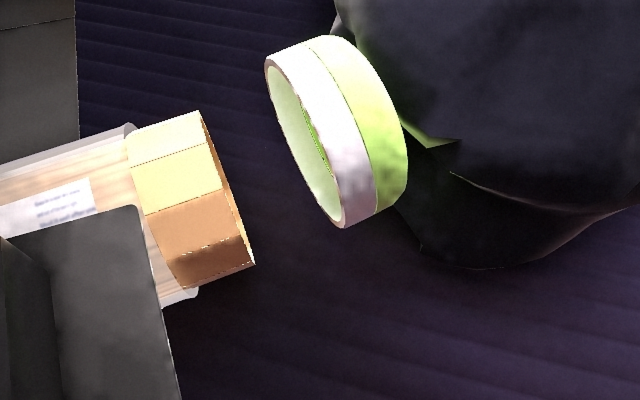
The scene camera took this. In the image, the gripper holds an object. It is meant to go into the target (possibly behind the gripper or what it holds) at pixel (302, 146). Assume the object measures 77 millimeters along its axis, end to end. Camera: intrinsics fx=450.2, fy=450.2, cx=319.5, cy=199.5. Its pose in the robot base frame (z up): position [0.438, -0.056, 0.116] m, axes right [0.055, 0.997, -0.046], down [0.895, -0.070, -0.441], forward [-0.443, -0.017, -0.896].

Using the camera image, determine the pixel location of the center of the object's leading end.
(227,188)
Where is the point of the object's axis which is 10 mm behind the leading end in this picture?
(186,202)
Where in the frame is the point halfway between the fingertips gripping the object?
(76,275)
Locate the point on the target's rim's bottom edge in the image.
(336,221)
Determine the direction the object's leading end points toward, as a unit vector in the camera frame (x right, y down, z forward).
[0.93, -0.34, 0.14]
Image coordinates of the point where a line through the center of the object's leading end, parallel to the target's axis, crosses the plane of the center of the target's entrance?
(305,153)
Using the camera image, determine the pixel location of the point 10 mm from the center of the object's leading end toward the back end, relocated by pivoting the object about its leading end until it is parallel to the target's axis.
(188,206)
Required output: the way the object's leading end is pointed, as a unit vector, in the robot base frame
[-0.32, 0.95, -0.02]
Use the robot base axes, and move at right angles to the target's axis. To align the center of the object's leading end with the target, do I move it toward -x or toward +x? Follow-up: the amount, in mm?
-x, 1 mm
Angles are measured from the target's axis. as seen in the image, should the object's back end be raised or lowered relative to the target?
it should be lowered.
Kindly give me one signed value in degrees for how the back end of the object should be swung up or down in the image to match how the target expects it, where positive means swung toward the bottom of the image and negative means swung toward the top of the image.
+5°
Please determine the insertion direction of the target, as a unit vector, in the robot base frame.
[-0.40, 0.92, 0.00]
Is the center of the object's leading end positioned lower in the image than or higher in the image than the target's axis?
Lower
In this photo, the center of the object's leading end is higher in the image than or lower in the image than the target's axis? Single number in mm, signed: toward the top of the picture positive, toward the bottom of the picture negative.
-2
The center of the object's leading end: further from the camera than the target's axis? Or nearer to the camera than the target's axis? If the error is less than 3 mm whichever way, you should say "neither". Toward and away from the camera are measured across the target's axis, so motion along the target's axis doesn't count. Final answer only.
neither
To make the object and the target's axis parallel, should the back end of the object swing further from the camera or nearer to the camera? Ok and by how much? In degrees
Nearer, 1°
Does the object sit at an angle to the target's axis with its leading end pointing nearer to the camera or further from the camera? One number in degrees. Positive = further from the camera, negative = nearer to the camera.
-1
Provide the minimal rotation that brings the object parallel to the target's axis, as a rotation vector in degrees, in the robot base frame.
[1, 1, 5]
